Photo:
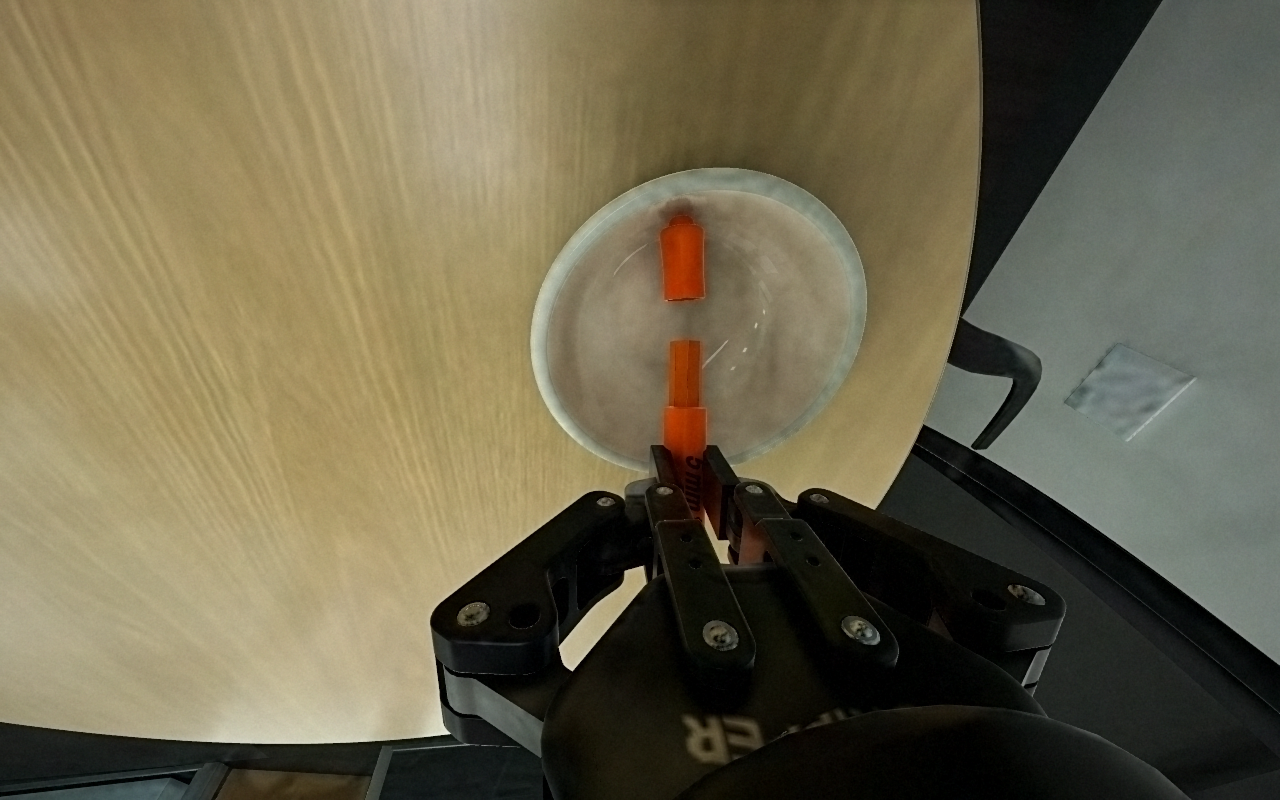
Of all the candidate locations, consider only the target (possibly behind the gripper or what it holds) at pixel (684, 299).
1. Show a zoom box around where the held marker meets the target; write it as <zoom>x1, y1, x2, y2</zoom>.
<zoom>580, 280, 780, 480</zoom>
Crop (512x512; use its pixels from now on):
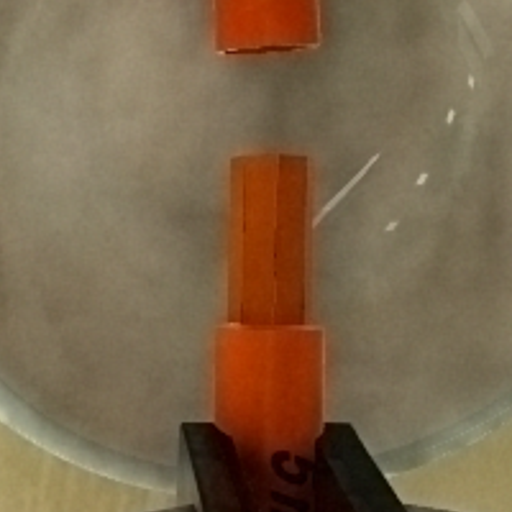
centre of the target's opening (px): (267,49)
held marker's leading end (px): (272,158)
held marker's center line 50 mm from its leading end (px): (266,467)
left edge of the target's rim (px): (222,52)
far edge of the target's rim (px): (267,52)
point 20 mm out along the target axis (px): (273,170)
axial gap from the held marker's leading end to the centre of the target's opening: 17.7 mm
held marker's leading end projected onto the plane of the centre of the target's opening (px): (267,45)

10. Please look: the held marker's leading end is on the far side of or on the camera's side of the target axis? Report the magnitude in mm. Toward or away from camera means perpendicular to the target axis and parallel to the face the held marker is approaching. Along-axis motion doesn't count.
Can't tell exactly from this view: probably between 21.0 mm to the camera's side and 5.0 mm to the far side. A closer look or another angle would help.

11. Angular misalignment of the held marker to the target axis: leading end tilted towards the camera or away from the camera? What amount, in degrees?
away, 8 degrees

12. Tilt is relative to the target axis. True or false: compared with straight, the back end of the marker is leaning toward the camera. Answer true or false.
true

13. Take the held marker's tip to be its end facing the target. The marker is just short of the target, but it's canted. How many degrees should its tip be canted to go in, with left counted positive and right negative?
+4°

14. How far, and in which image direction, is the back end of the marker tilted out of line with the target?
4° to the left

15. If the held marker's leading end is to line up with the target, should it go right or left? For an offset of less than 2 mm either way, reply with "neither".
neither
